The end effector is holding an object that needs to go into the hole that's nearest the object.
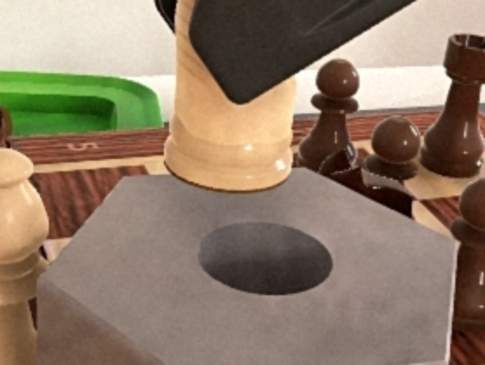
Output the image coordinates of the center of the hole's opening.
[265, 256]

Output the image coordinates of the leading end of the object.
[227, 165]

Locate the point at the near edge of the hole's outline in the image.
[262, 294]

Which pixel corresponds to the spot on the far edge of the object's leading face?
[231, 140]

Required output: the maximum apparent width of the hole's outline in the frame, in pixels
136

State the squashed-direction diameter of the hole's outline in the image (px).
72

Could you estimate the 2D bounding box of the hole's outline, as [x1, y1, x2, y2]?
[196, 222, 332, 295]

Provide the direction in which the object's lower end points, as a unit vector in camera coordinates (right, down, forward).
[-0.13, 0.91, 0.40]

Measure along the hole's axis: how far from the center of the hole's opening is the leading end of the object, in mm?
8.7 mm

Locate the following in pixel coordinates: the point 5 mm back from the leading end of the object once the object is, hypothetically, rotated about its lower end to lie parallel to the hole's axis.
[230, 132]

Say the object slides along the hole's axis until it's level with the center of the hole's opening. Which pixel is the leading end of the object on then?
[222, 218]

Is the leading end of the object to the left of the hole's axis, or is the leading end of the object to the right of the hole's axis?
Left

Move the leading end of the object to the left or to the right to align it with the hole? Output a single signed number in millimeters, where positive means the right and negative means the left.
6.5

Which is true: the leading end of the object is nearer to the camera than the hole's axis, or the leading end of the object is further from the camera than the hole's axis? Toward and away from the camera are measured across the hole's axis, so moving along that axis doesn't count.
Further

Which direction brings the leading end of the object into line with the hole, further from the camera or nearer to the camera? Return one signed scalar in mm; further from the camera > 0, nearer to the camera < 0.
-9.2

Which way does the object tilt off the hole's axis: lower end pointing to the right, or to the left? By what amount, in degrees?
1 degree left
